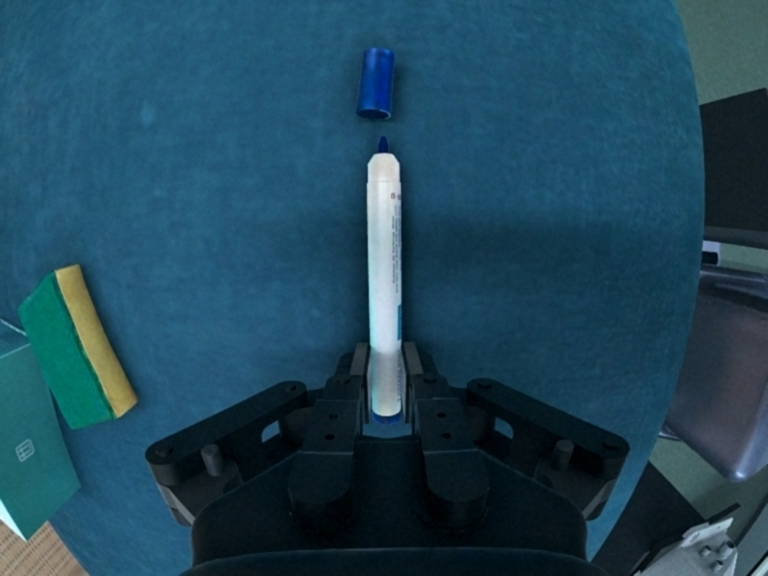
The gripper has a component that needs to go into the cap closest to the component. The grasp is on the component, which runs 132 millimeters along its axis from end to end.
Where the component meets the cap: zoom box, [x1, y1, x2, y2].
[330, 100, 440, 210]
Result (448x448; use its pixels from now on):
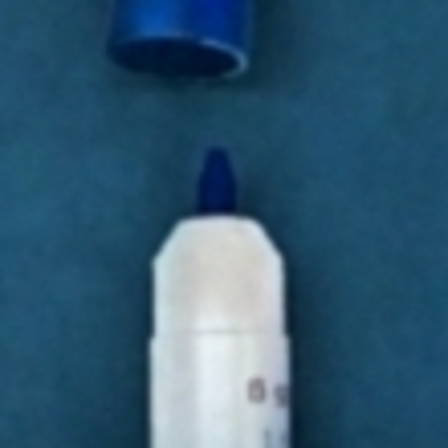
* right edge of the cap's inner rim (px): [241, 65]
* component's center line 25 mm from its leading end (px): [219, 384]
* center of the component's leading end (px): [216, 150]
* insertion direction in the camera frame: [0.08, -0.98, -0.19]
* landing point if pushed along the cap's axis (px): [224, 61]
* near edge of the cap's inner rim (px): [176, 39]
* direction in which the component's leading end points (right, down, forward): [-0.01, -0.98, -0.21]
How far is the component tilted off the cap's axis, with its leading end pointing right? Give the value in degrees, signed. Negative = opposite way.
-5
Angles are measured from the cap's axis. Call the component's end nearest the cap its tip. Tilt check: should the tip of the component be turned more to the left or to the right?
right
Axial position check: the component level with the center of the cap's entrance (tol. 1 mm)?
no
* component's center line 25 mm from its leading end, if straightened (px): [197, 383]
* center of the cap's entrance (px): [175, 59]
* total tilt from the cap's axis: 5°
